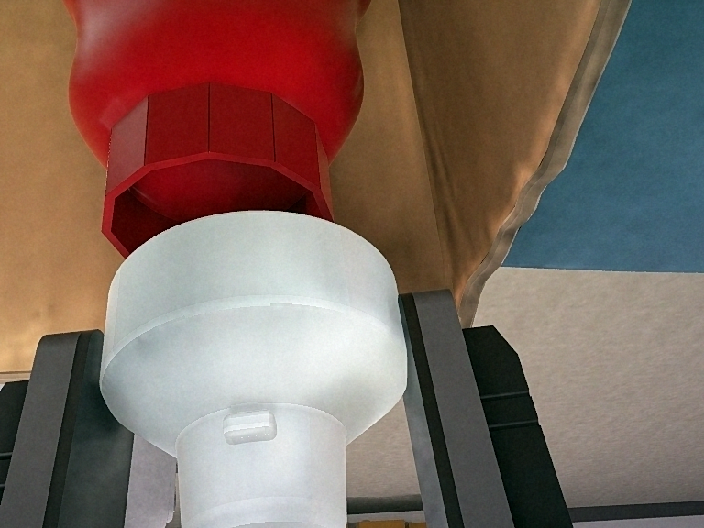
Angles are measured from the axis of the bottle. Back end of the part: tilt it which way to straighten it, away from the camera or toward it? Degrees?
Away from the camera, 6°
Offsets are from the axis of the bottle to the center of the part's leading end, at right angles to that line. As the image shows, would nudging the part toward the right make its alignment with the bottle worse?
Yes
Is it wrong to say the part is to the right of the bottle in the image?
No
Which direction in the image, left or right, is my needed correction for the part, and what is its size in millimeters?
Left, 5.3 mm
